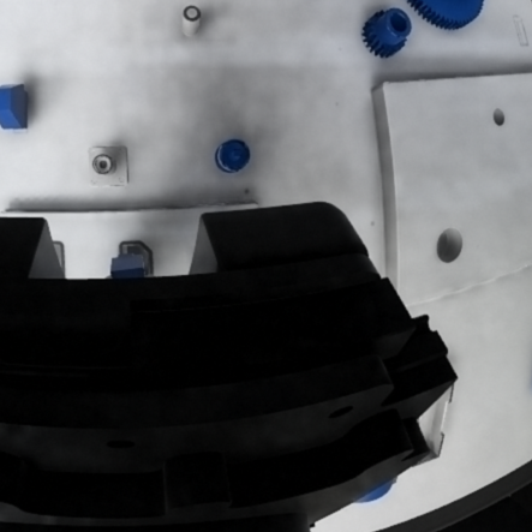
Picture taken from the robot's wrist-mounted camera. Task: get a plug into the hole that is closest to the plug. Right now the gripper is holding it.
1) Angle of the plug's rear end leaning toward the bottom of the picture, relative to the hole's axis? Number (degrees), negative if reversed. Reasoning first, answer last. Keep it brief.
Leading end at [130, 271]
10 mm back along its center line: [130, 279]
If it were straight, that would be at [127, 275]
The difference has a component of 4.0 px toward the bottom of the picture
At about 2.38 px/mm, that's 4.0 / 2.38 = 1.7 mm
Its rear end leans asin(1.7 / 10) = 10° that way, so its leading end points toward the top of the picture
Answer: 10
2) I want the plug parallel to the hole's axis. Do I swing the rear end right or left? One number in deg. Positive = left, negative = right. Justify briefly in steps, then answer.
Leading end at [130, 271]
10 mm back along its center line: [130, 279]
If it were straight, that would be at [127, 275]
The difference has a component of 2.5 px right
At about 2.49 px/mm, that's 2.5 / 2.49 = 1.0 mm
Its rear end leans asin(1.0 / 10) = 6° that way, so its leading end points left
Answer: 6
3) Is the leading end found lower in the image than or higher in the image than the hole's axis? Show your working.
Leading end at [130, 271], hole at [135, 266]
Gap along the axis ≈ 2.5 mm
Pushed straight in, it lands at [130, 270]
Its miss has a component of 3.5 px toward the bottom of the picture
Scale that way ≈ 2.23 px/mm
Offset = 3.5 / 2.23 = 1.6 mm
Answer: Lower
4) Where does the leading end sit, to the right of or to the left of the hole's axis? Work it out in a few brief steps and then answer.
Leading end at [130, 271], hole at [135, 266]
Gap along the axis ≈ 2.5 mm
Pushed straight in, it lands at [130, 270]
Its miss has a component of 4.9 px left
Scale that way ≈ 2.33 px/mm
Offset = 4.9 / 2.33 = 2.1 mm
Answer: Left
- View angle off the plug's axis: 20 deg
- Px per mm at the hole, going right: 2.3
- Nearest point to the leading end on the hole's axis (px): [135, 267]
